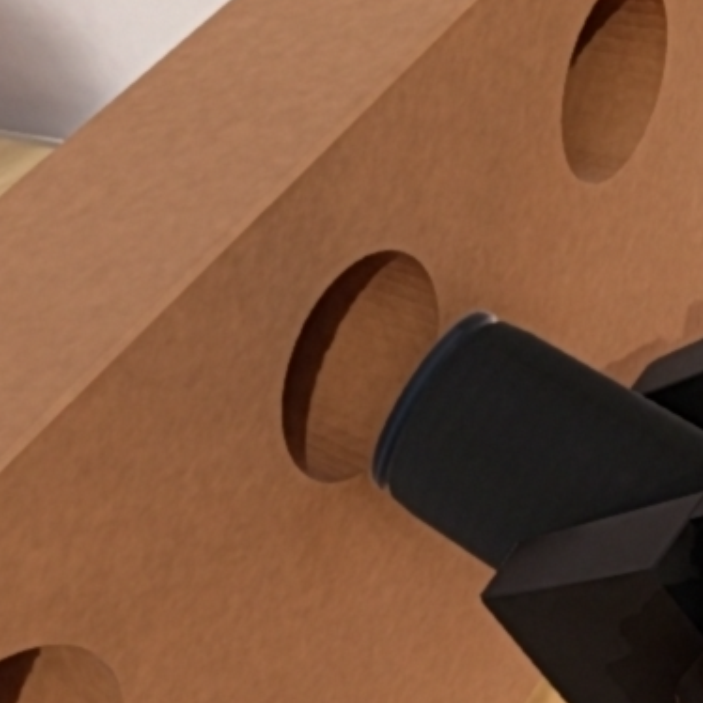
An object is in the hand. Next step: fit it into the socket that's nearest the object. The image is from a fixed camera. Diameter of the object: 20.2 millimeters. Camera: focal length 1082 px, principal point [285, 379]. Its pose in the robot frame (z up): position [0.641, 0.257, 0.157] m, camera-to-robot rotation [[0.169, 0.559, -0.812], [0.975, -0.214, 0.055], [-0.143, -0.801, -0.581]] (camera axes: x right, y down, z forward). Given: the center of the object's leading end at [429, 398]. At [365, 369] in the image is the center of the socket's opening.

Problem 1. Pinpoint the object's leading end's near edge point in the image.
[400, 392]
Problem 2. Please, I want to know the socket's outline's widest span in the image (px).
245 px
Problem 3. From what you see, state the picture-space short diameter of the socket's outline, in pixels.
137 px
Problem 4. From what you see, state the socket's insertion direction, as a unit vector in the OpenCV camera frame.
[-0.72, -0.32, 0.61]
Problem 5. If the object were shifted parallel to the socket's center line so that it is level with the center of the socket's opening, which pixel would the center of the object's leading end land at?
[381, 378]
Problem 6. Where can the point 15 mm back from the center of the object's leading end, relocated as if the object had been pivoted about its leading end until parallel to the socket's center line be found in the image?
[569, 454]
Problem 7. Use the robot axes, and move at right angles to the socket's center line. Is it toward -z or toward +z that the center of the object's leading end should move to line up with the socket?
+z
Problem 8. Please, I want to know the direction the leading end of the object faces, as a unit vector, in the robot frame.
[-0.70, -0.64, 0.31]
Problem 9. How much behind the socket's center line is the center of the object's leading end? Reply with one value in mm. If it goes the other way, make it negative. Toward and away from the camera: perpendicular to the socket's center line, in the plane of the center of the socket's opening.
3.2
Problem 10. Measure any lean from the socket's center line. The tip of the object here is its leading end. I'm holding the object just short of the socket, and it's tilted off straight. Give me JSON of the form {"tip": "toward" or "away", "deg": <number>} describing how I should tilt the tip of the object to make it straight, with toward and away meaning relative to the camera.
{"tip": "away", "deg": 16}
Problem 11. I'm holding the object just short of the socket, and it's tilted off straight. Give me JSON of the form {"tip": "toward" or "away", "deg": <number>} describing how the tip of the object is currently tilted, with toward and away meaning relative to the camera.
{"tip": "toward", "deg": 16}
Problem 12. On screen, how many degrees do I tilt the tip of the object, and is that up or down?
10°, down
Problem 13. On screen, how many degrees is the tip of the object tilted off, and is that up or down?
10°, up
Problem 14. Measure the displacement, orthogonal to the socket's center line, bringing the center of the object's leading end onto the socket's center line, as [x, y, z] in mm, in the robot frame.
[1.2, -1.6, 2.4]
